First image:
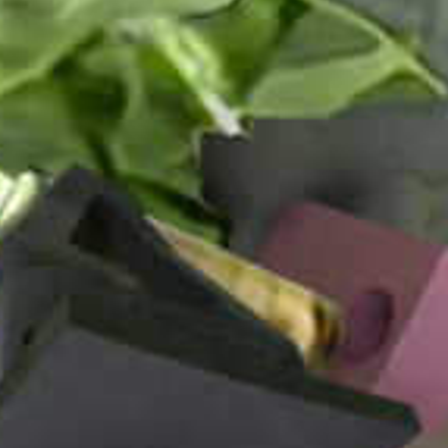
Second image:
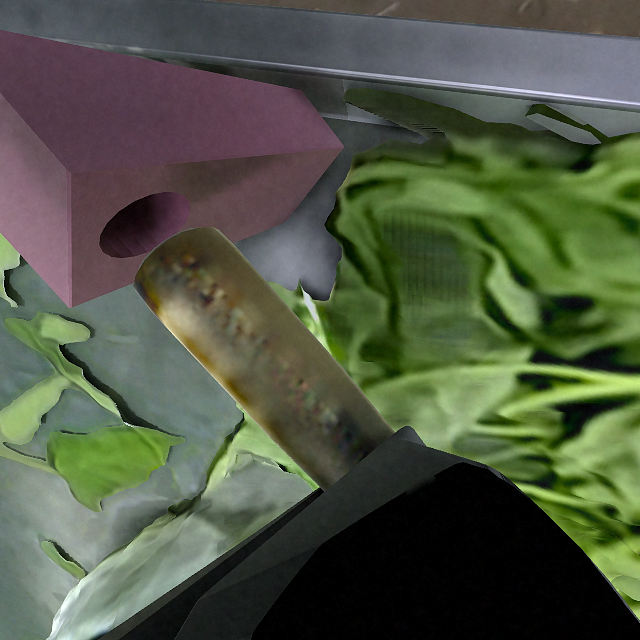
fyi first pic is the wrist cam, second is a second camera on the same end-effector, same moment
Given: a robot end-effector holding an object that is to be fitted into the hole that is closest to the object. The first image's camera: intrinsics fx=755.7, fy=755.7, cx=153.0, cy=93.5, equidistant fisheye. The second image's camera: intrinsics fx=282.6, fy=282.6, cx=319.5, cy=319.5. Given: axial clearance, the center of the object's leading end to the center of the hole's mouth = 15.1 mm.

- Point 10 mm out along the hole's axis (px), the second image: [172, 254]
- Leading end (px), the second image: [175, 255]
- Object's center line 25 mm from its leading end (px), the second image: [242, 329]
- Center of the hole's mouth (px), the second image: [149, 227]
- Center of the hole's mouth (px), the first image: [364, 325]
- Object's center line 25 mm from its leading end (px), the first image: [254, 313]

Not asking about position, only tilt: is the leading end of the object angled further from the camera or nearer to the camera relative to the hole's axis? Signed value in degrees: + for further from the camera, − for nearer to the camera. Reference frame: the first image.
-1

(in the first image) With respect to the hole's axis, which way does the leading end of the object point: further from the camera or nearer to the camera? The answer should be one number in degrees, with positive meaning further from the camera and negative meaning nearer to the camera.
-1
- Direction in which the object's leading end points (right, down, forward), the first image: [0.87, 0.46, 0.19]

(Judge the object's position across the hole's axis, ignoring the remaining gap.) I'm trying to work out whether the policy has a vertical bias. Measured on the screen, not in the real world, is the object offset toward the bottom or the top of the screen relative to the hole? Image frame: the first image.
Bottom

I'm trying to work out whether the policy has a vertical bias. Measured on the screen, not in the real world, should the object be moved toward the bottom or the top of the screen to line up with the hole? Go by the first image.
Top

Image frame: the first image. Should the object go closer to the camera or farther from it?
Farther

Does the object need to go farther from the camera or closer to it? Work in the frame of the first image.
Farther from the camera, by 5.2 mm.
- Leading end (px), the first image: [322, 343]
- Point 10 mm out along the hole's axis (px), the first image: [341, 314]
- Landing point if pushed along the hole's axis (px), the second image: [133, 207]
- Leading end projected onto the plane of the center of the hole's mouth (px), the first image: [359, 359]

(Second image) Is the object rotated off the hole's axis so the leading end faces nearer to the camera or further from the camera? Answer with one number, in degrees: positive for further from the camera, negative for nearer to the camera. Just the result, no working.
0
